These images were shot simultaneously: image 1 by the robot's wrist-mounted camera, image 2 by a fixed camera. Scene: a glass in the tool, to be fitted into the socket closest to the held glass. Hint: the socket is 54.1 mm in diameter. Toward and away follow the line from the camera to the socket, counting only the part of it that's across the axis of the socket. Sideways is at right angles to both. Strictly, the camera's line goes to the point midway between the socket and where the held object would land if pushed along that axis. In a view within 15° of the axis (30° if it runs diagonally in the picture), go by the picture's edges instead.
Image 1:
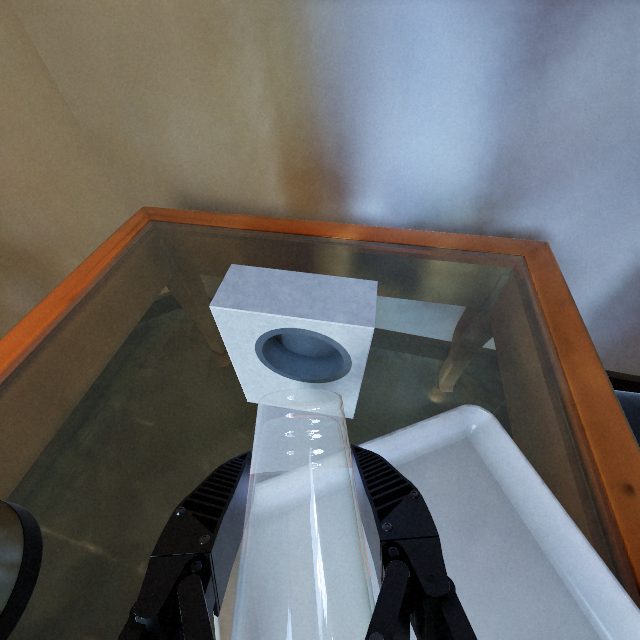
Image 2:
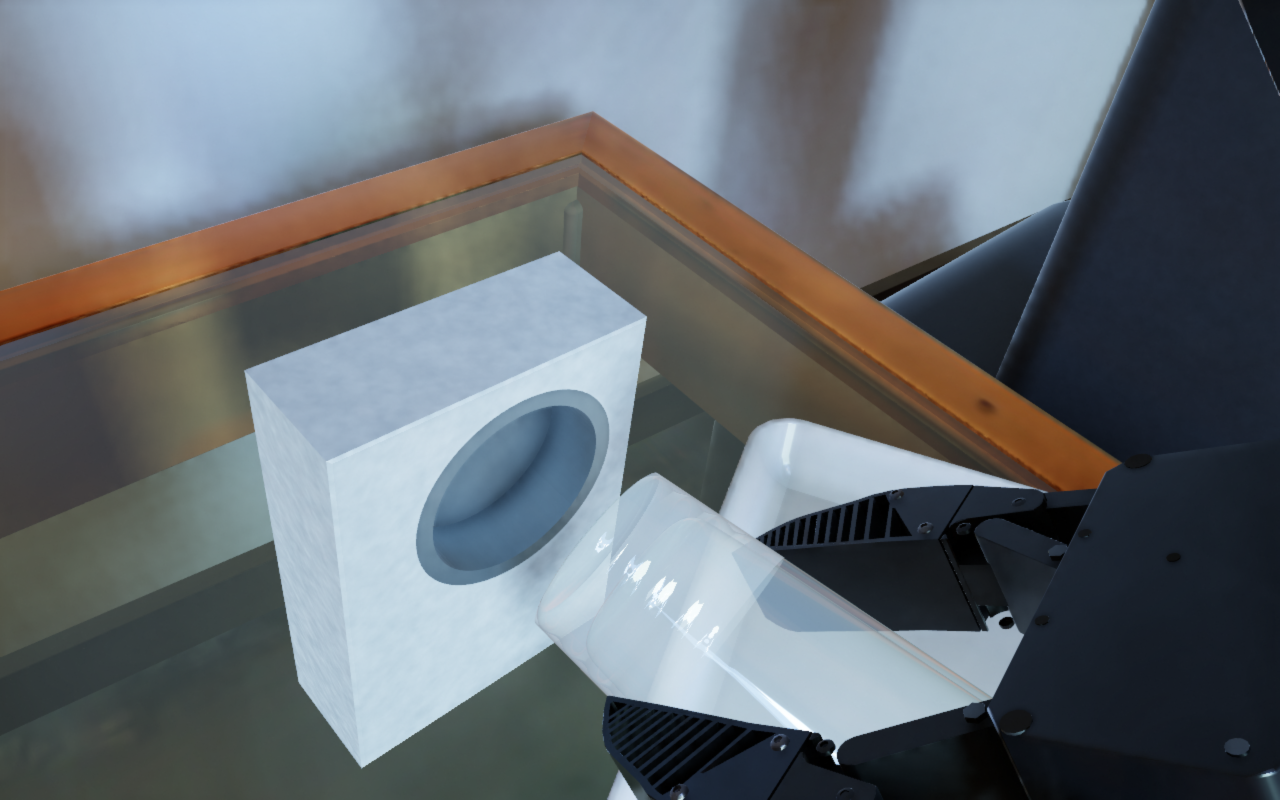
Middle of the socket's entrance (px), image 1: (302, 358)
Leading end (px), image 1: (300, 398)
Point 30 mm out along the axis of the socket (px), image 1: (292, 401)
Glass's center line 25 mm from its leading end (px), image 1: (301, 443)
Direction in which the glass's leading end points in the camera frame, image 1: [-0.05, -0.88, 0.46]
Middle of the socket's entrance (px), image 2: (518, 490)
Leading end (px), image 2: (595, 546)
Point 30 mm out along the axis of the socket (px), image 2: (591, 560)
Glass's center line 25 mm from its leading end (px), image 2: (671, 608)
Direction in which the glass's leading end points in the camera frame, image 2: [-0.77, -0.59, 0.23]
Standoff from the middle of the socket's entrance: 27.1 mm
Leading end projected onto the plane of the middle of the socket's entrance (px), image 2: (531, 484)
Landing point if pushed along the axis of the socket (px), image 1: (309, 359)
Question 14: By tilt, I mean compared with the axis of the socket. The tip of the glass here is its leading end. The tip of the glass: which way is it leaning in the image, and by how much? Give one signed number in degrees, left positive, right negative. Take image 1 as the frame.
14°
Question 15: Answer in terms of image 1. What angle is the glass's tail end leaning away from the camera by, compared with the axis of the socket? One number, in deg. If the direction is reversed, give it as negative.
10
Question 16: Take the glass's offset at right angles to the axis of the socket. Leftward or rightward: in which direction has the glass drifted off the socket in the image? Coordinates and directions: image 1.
Rightward
